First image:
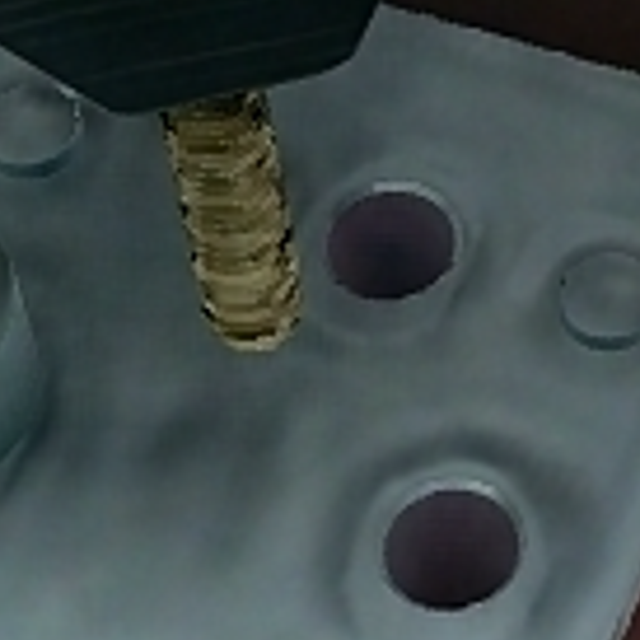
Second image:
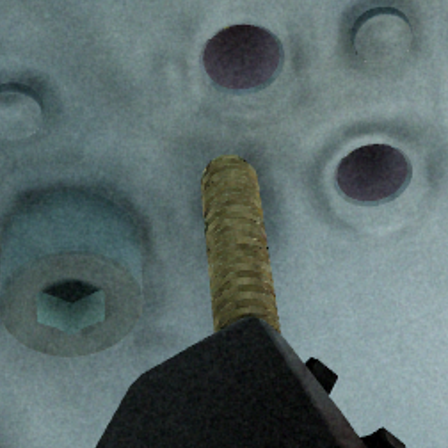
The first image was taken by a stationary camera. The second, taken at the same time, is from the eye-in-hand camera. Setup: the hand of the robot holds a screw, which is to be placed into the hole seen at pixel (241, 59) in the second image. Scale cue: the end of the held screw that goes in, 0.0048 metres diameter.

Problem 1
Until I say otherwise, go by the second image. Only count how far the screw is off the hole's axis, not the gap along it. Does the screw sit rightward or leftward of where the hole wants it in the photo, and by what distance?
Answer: Leftward, 3 mm

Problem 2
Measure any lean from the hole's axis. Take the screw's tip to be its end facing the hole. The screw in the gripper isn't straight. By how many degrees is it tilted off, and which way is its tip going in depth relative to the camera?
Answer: 2°, tip away from the camera

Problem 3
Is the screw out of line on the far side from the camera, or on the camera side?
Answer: On the far side from the camera, 9 mm.

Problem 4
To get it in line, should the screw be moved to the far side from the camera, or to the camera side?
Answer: To the camera side, 9 mm.

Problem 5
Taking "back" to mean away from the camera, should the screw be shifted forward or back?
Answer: forward
